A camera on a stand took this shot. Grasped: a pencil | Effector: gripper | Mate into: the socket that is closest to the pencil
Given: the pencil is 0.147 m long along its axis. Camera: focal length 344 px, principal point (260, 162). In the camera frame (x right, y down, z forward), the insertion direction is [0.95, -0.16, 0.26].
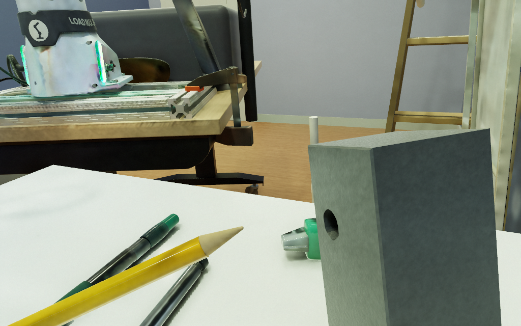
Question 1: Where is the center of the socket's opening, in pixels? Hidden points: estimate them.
(330, 224)
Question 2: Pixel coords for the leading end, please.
(243, 227)
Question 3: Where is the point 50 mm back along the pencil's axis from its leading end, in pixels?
(101, 293)
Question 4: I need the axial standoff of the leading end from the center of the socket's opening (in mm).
27.6 mm
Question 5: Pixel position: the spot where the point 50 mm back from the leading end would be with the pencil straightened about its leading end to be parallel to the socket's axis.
(69, 263)
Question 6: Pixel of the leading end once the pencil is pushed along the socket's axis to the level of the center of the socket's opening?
(322, 210)
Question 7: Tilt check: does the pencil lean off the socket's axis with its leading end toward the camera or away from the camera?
toward
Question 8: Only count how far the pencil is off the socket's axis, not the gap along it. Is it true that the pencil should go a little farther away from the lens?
No
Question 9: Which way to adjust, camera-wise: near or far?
Near.
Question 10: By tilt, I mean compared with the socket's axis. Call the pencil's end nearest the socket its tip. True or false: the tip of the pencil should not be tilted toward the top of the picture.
True
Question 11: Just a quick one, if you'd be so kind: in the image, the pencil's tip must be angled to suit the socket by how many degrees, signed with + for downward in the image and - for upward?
+13°
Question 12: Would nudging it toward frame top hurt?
Yes
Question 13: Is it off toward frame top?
Yes
